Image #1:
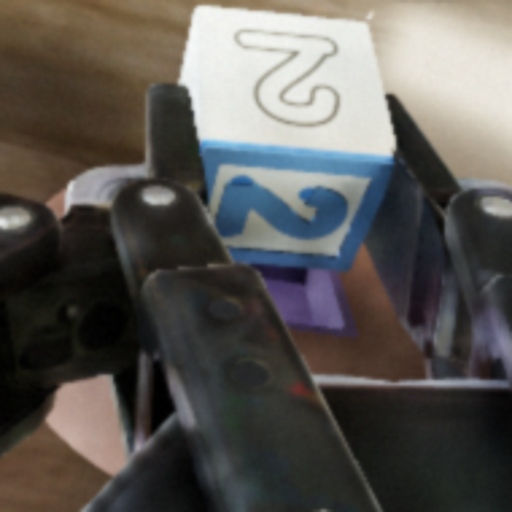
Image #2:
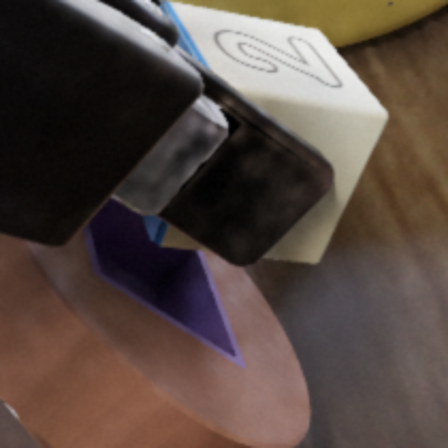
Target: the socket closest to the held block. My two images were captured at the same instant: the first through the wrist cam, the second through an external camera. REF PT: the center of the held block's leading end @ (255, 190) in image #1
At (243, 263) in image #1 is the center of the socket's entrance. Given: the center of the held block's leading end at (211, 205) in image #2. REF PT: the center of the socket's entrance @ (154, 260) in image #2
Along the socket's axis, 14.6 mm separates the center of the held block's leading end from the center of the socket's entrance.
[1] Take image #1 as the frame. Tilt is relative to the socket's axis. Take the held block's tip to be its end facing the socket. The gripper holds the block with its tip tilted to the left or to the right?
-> The tip is tilted to the left.
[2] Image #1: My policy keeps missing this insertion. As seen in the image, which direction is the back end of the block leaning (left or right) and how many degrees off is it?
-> Right, 4 degrees
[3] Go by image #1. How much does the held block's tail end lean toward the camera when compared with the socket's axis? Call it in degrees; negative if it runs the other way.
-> 25
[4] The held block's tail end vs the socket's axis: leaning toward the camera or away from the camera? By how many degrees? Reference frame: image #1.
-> 25 degrees toward
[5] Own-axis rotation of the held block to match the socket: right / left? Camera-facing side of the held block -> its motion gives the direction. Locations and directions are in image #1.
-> Left
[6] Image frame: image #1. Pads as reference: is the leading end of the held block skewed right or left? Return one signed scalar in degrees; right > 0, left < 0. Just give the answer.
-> -3
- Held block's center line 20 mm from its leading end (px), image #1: (278, 117)
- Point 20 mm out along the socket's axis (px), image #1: (262, 164)
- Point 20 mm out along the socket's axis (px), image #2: (232, 185)
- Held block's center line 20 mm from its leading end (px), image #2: (252, 108)
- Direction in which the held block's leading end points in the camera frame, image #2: [-0.28, 0.82, 0.50]
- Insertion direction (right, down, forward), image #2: [-0.66, 0.67, 0.34]
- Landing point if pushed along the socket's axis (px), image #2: (154, 259)
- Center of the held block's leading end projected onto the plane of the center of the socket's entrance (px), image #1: (241, 262)
